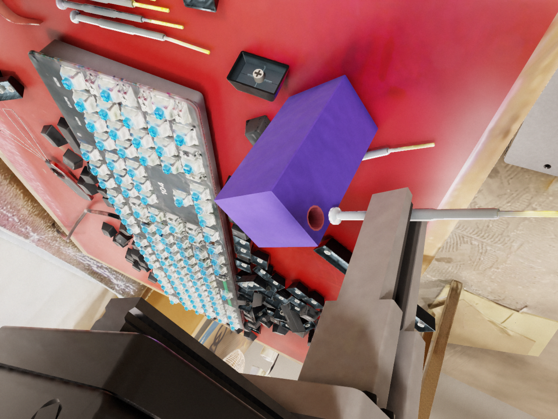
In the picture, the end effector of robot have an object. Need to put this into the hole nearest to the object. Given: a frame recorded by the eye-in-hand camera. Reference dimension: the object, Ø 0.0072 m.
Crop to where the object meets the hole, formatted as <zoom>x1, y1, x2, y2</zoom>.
<zoom>270, 160, 370, 260</zoom>
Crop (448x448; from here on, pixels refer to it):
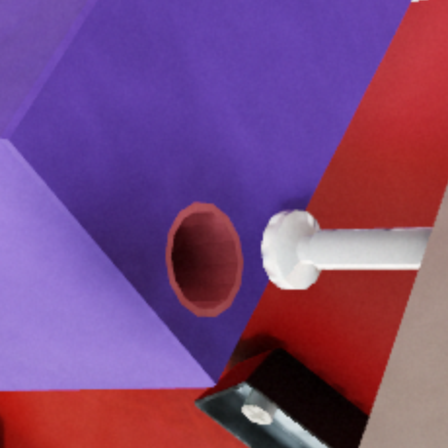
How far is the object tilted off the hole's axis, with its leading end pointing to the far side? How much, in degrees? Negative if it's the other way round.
0
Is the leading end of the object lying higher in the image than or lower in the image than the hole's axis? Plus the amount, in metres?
0.000 m
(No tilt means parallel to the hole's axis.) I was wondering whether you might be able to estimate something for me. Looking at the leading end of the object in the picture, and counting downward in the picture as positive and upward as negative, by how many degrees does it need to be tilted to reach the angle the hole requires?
+3°
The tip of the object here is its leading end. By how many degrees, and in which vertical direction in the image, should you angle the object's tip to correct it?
3° down
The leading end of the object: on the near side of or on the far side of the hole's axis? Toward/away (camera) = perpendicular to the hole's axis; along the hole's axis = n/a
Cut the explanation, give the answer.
Far side
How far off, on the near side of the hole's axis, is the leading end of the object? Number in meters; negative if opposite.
-0.003
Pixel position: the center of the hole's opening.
(205, 259)
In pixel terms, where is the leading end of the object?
(283, 249)
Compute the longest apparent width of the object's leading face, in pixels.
78
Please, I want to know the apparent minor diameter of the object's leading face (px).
48
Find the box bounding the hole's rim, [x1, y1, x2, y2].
[171, 210, 237, 308]
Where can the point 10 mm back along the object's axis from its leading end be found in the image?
(373, 248)
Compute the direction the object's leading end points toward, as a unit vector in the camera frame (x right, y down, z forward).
[-0.69, 0.02, 0.72]
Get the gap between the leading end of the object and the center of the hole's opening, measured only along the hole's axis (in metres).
0.007
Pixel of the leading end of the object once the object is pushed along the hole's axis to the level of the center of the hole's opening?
(229, 254)
